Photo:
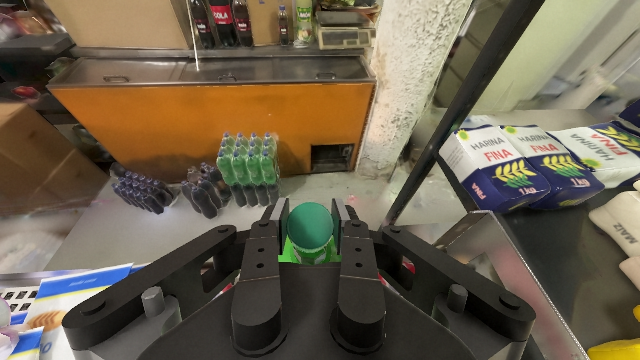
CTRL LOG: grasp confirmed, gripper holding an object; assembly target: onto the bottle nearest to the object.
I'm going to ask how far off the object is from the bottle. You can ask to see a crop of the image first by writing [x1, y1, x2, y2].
[280, 190, 380, 290]
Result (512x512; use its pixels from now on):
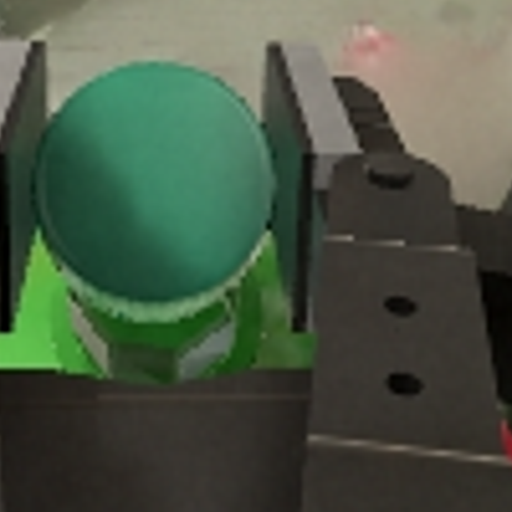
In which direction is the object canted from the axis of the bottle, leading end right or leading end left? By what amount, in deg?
0°
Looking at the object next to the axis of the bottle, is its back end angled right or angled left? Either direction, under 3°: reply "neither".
neither
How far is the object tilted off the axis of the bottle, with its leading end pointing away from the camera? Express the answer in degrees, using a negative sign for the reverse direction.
17
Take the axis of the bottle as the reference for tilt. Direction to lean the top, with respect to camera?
Away from the camera.
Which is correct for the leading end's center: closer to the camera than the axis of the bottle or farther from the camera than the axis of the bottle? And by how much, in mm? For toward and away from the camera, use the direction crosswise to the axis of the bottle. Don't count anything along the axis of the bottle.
farther, 4 mm
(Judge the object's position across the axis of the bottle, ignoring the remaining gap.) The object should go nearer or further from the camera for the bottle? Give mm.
Nearer, 4 mm.
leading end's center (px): (154, 200)
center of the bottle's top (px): (157, 271)
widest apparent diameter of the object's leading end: 233 px
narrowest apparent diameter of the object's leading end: 229 px
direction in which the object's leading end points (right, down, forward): [-0.04, 0.39, 0.92]
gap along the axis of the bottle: 14 mm
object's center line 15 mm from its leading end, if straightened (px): (155, 145)
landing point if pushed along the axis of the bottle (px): (154, 246)
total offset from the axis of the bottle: 4 mm
